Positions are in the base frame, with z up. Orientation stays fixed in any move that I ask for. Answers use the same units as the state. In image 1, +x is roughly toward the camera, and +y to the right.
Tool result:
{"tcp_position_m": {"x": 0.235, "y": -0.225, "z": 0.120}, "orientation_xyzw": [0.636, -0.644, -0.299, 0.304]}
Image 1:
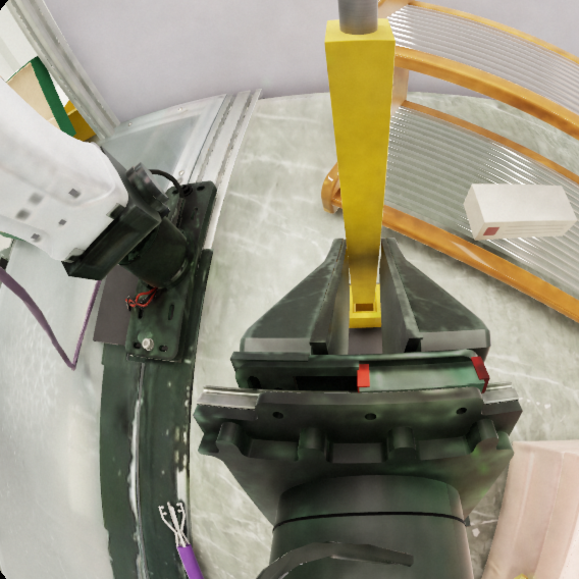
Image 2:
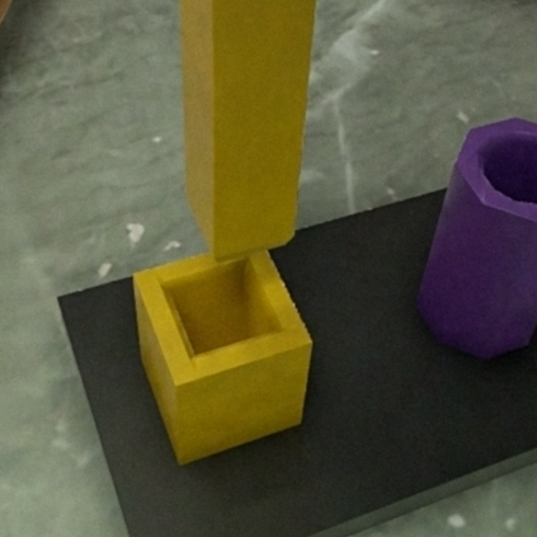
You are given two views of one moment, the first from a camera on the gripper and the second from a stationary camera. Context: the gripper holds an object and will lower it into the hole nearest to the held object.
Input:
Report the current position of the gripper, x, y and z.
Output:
{"x": 0.235, "y": -0.225, "z": 0.120}

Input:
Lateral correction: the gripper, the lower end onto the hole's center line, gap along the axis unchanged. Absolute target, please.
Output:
{"x": 0.232, "y": -0.224, "z": 0.120}

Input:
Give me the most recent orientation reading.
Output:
[0.636, -0.644, -0.299, 0.304]
